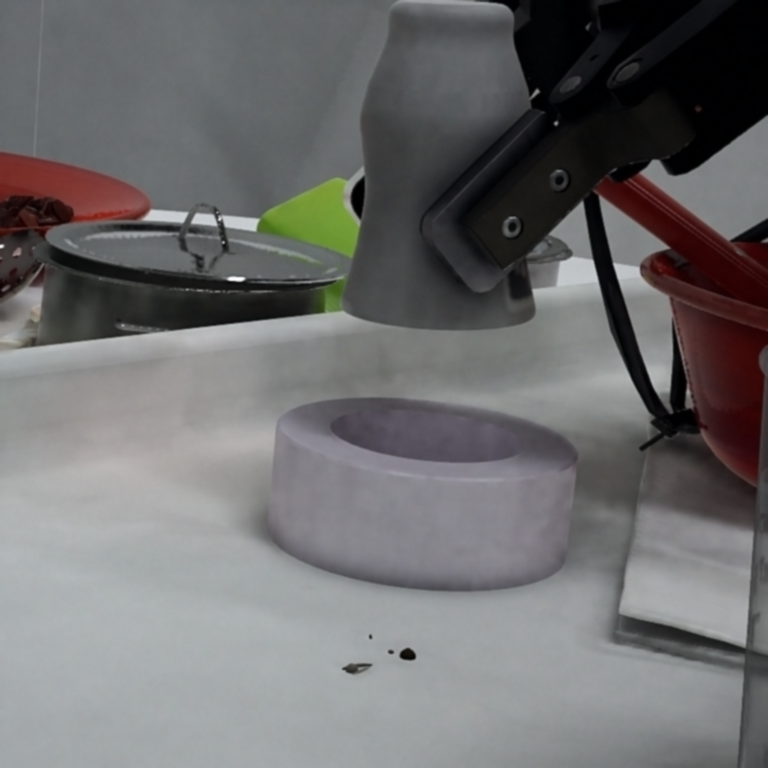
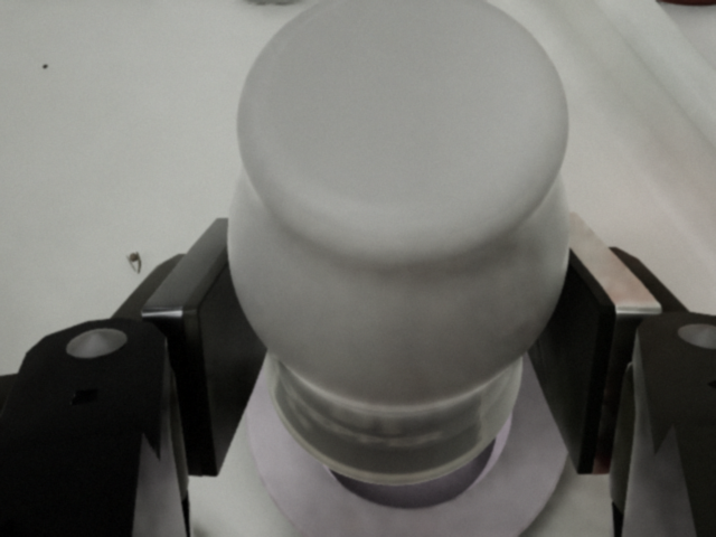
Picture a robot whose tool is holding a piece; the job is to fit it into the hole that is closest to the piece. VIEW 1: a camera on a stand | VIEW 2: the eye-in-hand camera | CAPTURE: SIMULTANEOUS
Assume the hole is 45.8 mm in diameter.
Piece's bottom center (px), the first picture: (437, 310)
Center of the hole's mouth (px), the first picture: (427, 435)
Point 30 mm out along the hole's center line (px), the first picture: (440, 310)
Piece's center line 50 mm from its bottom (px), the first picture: (447, 91)
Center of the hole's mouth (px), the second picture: (405, 396)
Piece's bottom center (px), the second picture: (391, 352)
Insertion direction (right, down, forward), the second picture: [0.05, 0.37, 0.93]
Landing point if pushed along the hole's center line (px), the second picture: (392, 387)
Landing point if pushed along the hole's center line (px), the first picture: (424, 438)

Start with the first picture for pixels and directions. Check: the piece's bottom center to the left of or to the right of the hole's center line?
Left

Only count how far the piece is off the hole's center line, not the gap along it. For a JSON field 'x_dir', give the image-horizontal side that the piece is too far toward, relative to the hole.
left

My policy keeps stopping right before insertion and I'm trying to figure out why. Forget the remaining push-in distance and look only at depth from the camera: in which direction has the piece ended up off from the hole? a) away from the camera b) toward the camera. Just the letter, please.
b
